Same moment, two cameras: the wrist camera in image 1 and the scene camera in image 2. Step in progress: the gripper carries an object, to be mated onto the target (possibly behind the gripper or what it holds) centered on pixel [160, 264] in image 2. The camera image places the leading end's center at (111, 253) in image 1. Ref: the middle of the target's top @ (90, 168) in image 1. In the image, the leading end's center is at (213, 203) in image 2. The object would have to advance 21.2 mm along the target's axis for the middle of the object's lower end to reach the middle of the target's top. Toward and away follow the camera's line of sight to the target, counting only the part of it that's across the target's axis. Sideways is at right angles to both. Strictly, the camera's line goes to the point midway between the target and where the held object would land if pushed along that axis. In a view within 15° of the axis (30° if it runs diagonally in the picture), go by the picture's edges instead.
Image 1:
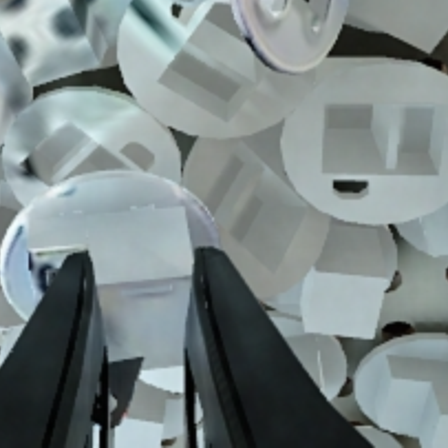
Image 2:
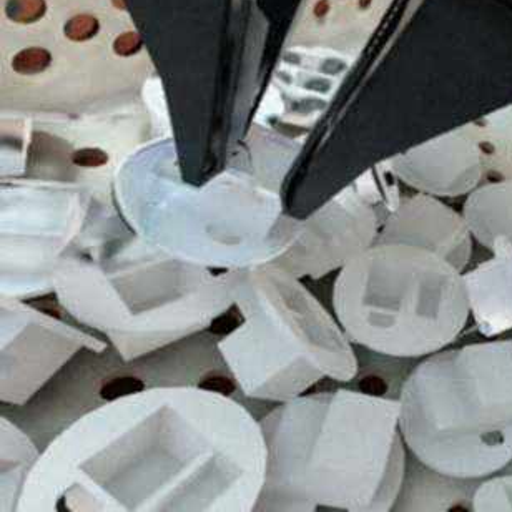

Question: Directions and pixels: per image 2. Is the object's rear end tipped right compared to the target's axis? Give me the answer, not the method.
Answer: Yes
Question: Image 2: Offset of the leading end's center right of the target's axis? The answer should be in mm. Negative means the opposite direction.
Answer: 7.2
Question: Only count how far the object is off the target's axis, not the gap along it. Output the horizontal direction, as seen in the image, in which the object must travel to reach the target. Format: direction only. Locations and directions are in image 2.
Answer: left
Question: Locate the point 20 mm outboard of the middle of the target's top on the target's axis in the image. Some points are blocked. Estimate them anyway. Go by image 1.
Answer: (67, 249)
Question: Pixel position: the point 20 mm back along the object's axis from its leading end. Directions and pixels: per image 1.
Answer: (119, 368)
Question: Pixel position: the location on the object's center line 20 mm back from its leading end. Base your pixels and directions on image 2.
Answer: (252, 138)
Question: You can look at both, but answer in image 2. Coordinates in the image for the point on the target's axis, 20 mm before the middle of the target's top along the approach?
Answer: (169, 200)
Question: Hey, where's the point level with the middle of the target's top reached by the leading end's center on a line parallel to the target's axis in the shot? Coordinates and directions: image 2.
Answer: (200, 269)
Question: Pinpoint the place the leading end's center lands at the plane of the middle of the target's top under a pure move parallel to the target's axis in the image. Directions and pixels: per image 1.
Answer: (129, 166)
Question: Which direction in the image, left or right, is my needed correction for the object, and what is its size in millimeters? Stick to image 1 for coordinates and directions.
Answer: Left, 6.8 mm
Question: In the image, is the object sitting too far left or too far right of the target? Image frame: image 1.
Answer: Right
